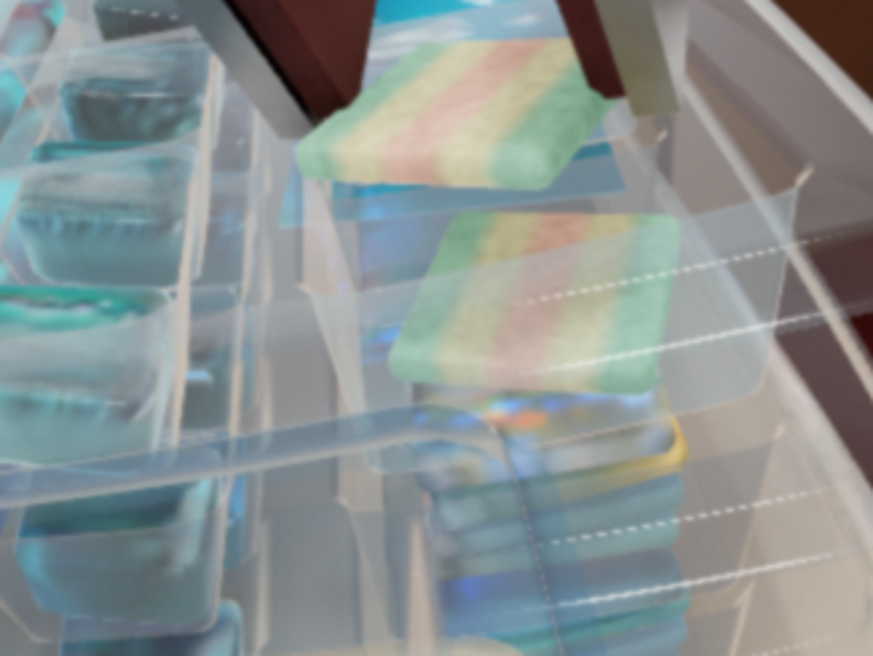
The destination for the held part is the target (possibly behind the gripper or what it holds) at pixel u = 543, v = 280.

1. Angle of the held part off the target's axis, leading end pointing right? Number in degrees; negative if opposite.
3

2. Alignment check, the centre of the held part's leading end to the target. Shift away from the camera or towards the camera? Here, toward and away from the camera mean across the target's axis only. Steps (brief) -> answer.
Leading end at (479, 124), target at (543, 280)
Gap along the axis ≈ 14.2 mm
Pushed straight on, it lands at (497, 278)
Its miss has a component of 7.7 px away from the camera
Scale that way ≈ 6.94 px/mm
Offset = 7.7 / 6.94 = 1.1 mm
Answer: towards

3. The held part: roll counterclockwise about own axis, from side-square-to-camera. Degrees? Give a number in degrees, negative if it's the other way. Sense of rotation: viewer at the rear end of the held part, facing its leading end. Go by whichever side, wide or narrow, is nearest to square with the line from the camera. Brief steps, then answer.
Across its leading end, its midline runs from (366, 122) to (604, 125)
Square to the camera, that would run from (348, 149) to (610, 97)
So it's rolled about 29° clockwise
Answer: -29

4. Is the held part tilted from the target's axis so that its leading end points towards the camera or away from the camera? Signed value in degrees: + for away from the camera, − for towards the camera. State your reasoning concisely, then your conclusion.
If it were straight, the held part would be seen about 63° from end-on
It's seen about 68° from end-on
Its rear end leans 68 - 63 = 5° away from the camera, so its leading end points towards the camera
Answer: -5

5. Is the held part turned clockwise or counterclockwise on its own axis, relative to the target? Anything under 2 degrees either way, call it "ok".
clockwise

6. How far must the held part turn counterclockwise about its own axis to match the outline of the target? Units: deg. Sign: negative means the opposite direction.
12
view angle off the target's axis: 56 degrees
